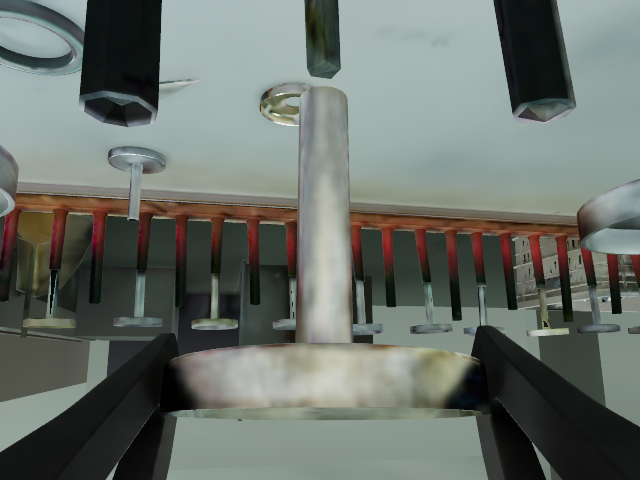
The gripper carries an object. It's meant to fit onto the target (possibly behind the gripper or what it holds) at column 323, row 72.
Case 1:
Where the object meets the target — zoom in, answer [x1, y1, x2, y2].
[200, 30, 410, 240]
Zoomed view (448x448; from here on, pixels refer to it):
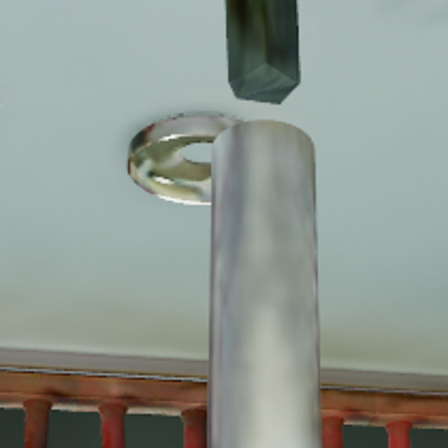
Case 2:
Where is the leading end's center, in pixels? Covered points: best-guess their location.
(263, 152)
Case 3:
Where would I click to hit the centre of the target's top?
(263, 89)
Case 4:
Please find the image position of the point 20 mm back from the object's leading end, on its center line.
(263, 300)
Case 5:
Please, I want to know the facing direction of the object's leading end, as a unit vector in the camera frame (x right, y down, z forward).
[0.00, -0.94, 0.35]
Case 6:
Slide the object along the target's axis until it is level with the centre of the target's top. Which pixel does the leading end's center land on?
(263, 80)
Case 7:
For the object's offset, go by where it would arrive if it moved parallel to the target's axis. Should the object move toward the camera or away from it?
away
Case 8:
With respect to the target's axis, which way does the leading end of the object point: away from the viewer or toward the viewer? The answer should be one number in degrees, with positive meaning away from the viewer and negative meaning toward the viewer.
8
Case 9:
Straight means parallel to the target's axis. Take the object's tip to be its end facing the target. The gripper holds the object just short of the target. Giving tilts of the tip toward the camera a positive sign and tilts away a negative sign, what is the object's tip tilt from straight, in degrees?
-8°
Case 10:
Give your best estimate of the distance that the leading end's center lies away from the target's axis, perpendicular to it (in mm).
2.2
